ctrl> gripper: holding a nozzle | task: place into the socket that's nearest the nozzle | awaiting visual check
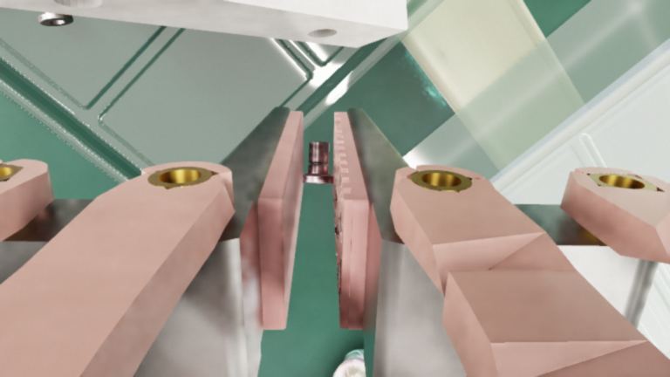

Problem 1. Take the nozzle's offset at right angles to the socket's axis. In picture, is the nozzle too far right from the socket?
No
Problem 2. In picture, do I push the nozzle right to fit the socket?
Yes
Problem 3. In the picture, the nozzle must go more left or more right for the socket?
More right
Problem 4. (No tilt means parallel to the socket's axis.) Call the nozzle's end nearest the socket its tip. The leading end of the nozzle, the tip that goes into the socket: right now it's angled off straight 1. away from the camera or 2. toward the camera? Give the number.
1
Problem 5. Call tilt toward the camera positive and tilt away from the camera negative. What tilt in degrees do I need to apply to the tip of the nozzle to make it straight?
+5°
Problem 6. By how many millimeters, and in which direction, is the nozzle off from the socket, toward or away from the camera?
3.3 mm away from the camera
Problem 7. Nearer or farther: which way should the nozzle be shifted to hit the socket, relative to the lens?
Nearer
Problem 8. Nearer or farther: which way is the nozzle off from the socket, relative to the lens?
Farther
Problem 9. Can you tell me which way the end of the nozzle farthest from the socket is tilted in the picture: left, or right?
Left
